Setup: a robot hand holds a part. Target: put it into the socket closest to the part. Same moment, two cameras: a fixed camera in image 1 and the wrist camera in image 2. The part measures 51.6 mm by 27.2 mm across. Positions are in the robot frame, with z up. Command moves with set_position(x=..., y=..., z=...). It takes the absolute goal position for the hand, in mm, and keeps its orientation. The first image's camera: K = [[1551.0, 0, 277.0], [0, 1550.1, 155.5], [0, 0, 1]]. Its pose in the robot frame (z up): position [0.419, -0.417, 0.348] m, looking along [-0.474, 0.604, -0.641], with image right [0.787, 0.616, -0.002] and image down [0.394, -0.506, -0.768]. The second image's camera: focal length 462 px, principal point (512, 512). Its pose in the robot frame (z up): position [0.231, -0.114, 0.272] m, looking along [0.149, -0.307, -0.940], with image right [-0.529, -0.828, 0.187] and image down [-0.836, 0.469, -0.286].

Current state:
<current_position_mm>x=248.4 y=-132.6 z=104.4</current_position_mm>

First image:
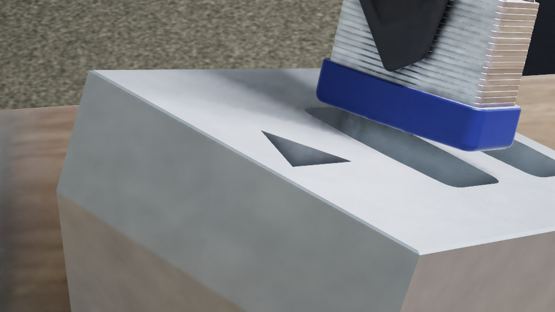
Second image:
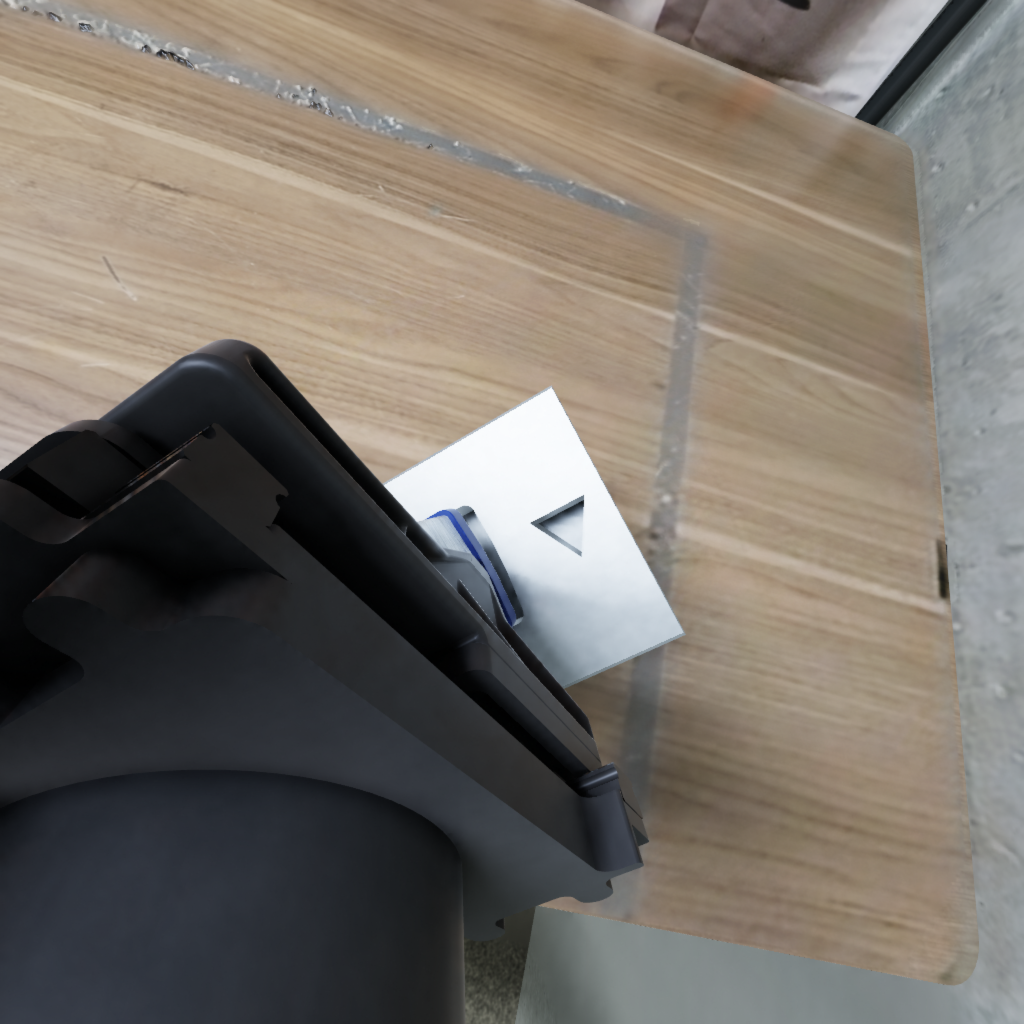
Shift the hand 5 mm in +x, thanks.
set_position(x=253.4, y=-132.6, z=104.4)
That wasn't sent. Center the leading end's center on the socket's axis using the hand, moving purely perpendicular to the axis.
set_position(x=248.1, y=-134.1, z=105.2)
